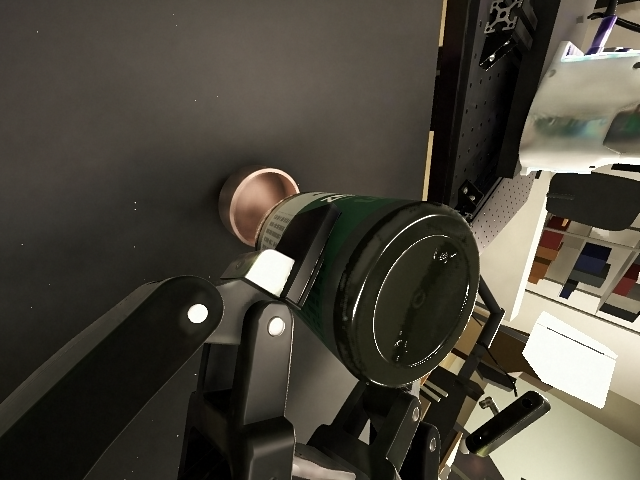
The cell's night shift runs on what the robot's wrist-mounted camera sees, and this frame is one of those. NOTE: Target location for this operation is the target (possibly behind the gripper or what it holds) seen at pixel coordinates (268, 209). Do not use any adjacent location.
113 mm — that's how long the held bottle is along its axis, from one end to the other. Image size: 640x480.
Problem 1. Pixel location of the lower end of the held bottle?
(289, 237)
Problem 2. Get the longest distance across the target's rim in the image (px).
74
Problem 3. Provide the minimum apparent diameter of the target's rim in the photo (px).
62
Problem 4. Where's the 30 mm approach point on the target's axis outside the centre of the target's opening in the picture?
(296, 222)
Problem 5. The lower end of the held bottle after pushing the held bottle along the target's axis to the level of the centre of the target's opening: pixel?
(281, 233)
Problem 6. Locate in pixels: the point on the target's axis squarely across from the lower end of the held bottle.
(276, 213)
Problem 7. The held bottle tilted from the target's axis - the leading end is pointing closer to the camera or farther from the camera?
farther
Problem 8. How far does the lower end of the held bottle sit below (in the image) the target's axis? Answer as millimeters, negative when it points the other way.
10.1
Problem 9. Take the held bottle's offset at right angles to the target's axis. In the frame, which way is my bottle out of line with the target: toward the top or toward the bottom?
bottom
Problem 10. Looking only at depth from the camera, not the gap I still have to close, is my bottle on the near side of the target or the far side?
It's on the far side.
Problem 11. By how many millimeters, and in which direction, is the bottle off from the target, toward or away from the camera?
18.7 mm away from the camera
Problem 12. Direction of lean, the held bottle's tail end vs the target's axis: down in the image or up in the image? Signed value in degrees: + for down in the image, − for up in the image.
-2
